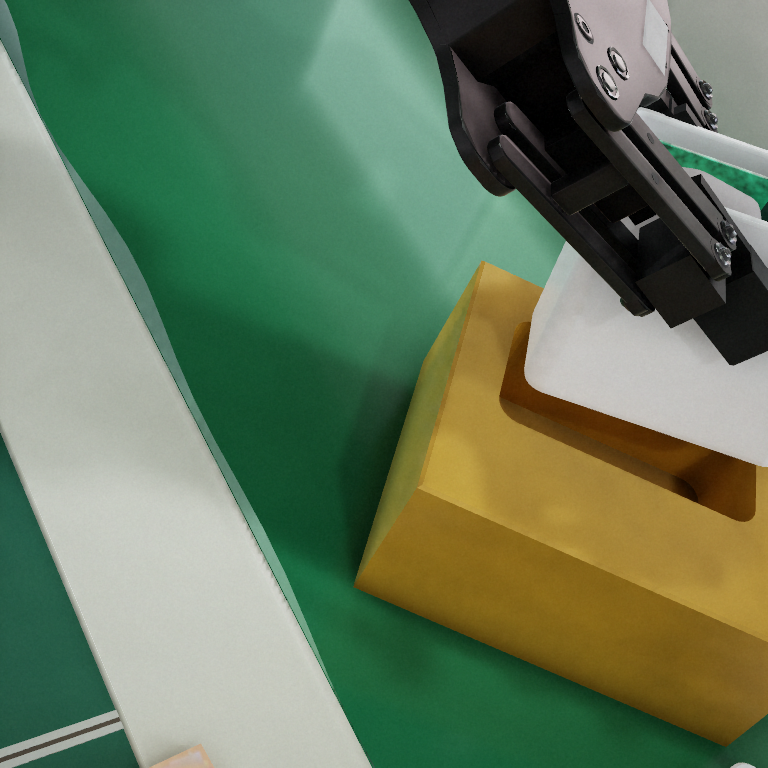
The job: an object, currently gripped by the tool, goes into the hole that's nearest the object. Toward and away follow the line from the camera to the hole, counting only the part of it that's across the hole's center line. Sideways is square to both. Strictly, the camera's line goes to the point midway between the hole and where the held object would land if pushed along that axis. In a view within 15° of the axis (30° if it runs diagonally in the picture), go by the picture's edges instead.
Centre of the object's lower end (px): (651, 388)
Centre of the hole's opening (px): (633, 418)
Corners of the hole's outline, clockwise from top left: (518, 314), (756, 423), (755, 529), (495, 412)
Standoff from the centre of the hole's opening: 7.2 mm
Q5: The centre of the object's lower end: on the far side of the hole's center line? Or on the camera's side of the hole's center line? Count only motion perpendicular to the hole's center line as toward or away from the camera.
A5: Far side
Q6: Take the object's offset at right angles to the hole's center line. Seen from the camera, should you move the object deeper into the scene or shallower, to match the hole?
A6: Shallower
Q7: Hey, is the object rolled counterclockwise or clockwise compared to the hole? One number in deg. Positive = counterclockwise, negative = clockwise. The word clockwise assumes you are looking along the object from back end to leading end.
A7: 1
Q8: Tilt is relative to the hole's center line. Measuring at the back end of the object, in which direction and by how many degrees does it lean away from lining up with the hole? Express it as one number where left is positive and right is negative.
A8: +7°
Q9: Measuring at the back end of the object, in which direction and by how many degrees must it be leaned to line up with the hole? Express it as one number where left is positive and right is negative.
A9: -7°
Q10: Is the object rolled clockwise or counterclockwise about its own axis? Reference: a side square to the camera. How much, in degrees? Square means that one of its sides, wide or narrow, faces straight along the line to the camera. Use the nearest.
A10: Counterclockwise, 17 degrees
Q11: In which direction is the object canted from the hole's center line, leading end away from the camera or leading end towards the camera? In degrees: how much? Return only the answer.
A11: Towards, 1 degree
